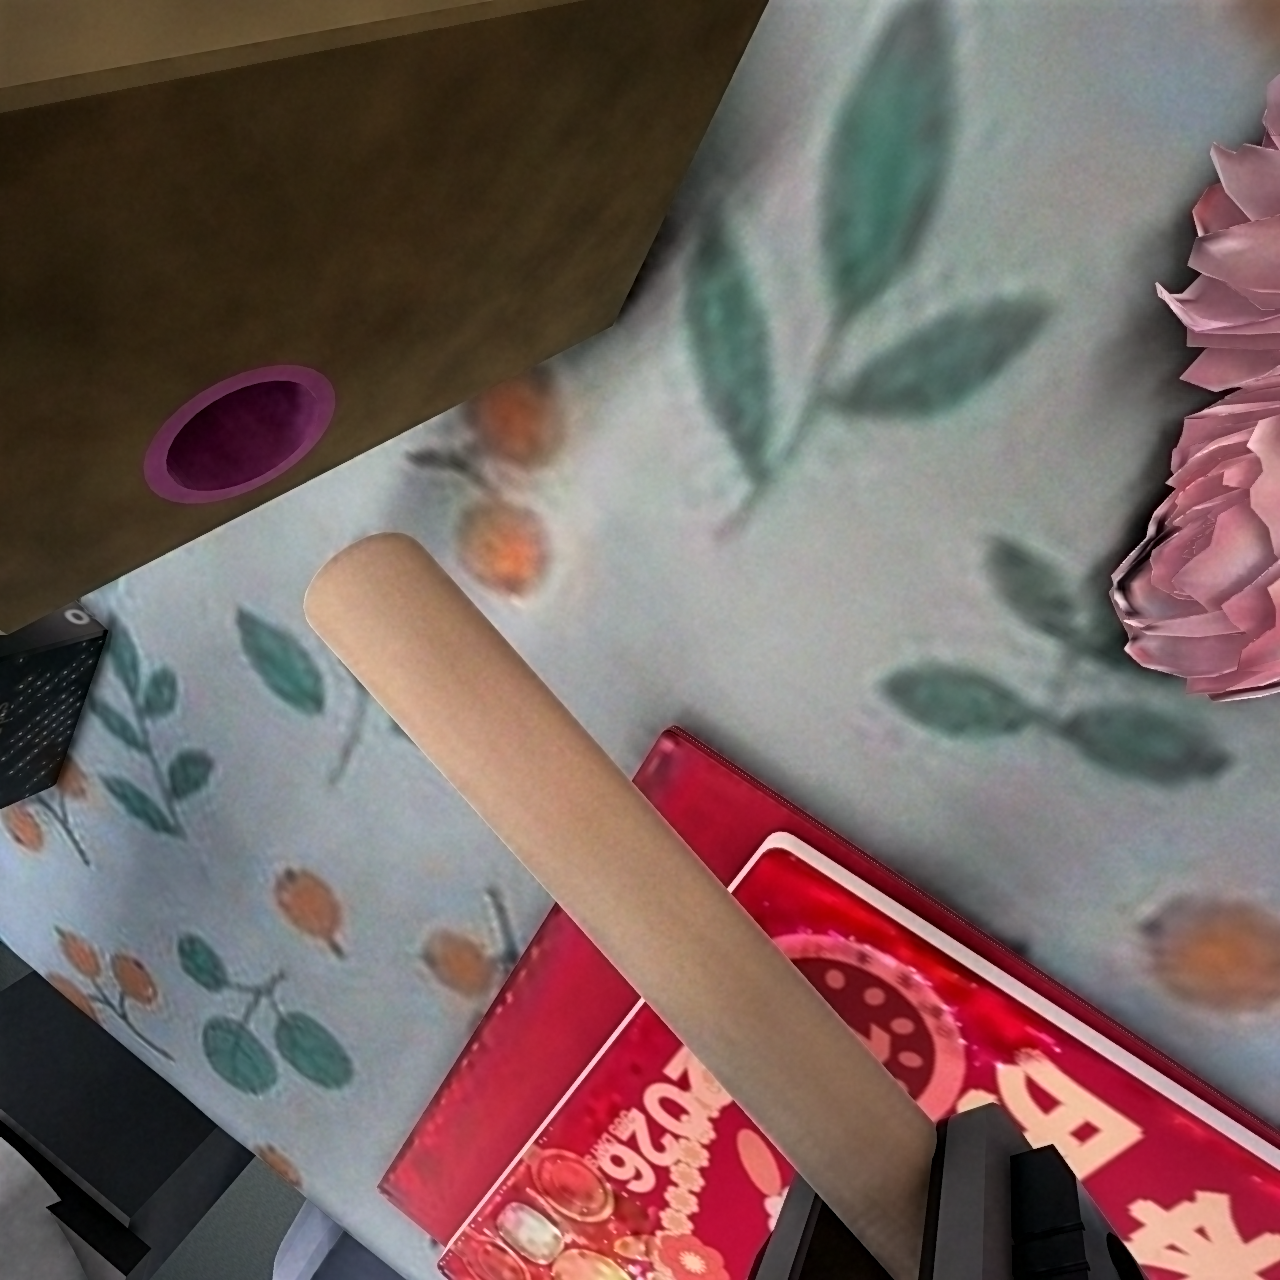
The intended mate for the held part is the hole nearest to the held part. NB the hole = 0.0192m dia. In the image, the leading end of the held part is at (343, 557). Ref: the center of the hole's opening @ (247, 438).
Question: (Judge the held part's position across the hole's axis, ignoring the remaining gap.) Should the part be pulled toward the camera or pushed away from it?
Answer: pushed

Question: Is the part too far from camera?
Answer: No

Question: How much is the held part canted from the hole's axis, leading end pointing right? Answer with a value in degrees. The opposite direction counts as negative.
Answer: -2

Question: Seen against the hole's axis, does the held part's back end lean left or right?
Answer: Right

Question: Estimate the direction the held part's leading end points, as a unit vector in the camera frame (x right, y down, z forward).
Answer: [-0.66, -0.75, -0.02]

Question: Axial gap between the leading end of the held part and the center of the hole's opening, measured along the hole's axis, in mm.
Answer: 20 mm

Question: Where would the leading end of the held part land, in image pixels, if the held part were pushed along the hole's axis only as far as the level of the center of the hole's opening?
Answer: (232, 423)
